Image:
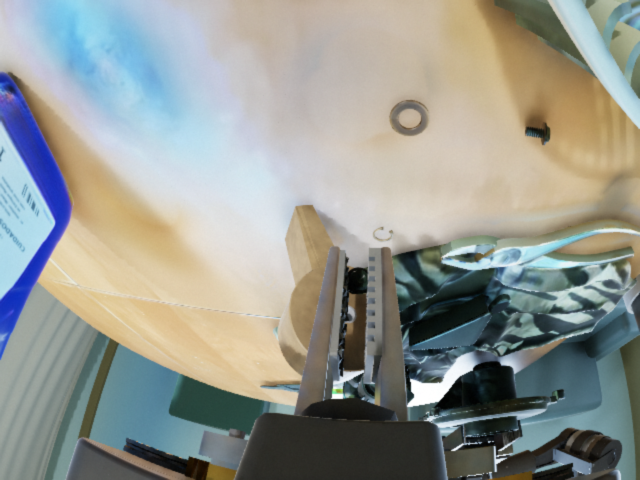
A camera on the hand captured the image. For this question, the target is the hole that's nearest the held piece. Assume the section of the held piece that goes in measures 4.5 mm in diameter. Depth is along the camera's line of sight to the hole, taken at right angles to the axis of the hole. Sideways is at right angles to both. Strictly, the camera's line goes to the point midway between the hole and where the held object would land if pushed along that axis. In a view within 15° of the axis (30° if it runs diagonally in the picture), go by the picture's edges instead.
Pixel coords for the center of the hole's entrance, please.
(347, 314)
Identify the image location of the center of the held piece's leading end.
(353, 288)
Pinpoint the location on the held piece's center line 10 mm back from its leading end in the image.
(360, 279)
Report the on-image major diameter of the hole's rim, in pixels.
16
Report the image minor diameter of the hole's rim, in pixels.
14
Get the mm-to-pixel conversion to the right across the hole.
2.4
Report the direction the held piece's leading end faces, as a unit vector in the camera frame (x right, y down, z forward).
[-0.14, 0.46, 0.87]
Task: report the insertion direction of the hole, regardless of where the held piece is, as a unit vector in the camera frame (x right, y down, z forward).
[-0.27, 0.58, 0.77]
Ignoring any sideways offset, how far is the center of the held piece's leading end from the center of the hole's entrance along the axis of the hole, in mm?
17 mm
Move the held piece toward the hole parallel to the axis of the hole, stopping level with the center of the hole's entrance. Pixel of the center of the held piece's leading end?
(338, 306)
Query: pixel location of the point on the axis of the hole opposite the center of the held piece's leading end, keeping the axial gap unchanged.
(363, 296)
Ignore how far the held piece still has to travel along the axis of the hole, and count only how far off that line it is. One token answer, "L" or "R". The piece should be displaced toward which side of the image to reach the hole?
R
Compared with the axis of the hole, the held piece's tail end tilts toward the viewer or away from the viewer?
Toward
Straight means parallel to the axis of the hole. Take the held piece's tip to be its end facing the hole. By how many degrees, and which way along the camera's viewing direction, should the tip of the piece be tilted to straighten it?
12° toward the camera
